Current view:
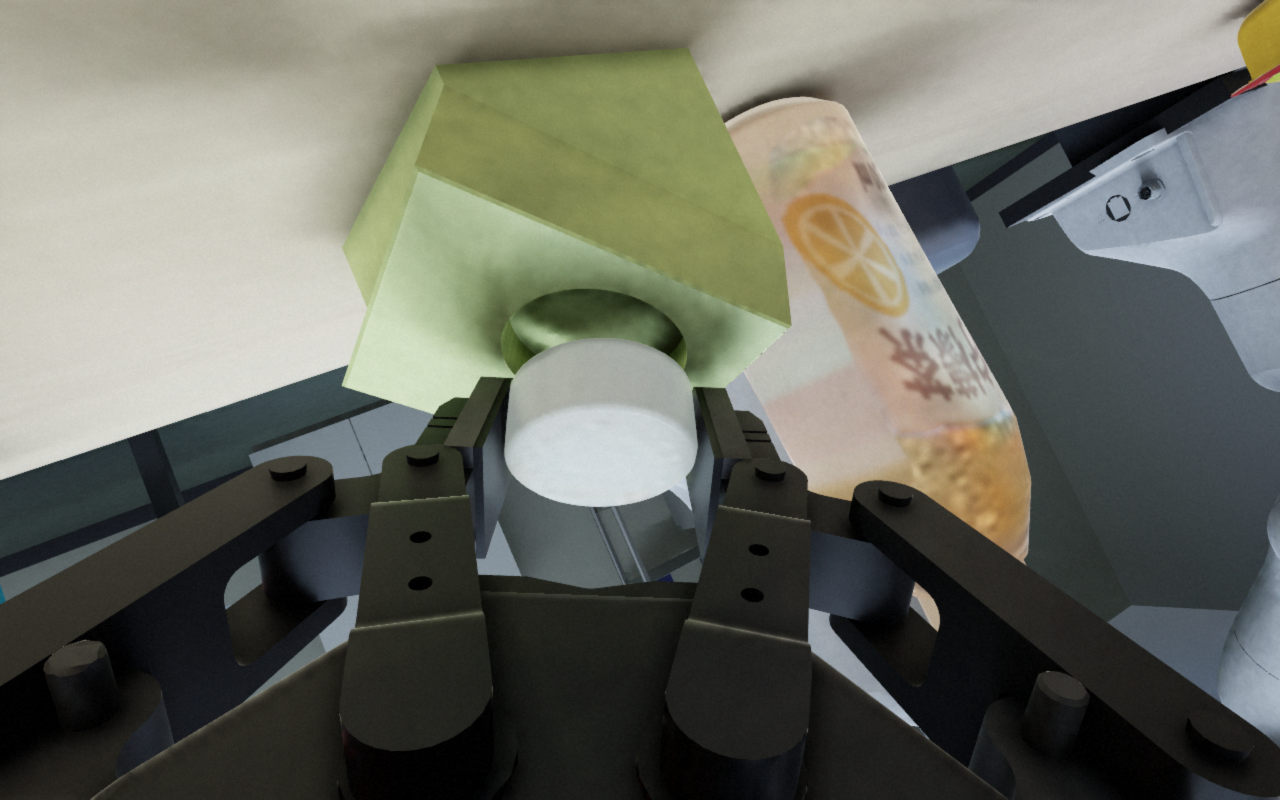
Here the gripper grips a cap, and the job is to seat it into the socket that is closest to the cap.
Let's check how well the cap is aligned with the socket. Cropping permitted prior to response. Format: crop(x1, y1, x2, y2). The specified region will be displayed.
crop(410, 190, 820, 600)
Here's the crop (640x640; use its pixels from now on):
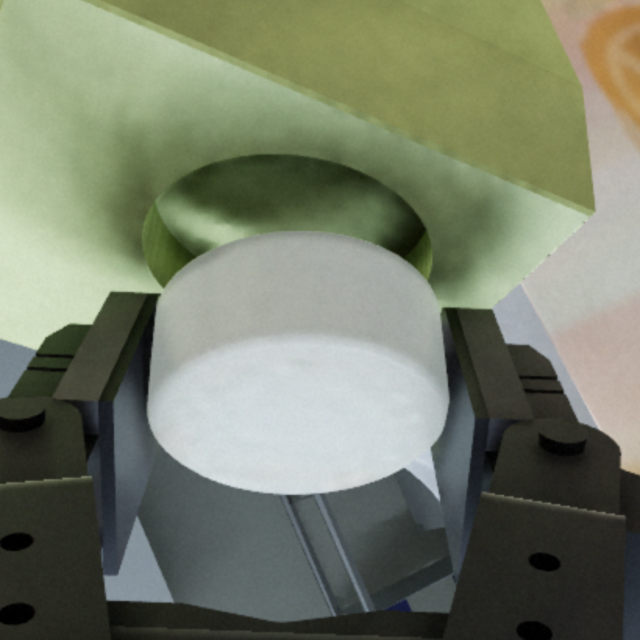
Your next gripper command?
Tilt the cap's tail end 4.8° left, pivoting on its leading end. Move the cap 2 mm left and 3 mm toward the camera. Then push it straight in.
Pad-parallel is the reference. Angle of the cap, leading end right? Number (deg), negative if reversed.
-3.1
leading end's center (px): (298,321)
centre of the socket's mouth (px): (287,257)
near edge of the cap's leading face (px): (308,227)
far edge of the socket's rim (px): (279,340)
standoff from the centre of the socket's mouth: 8 mm
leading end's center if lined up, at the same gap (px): (282,304)
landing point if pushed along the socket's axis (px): (302,274)
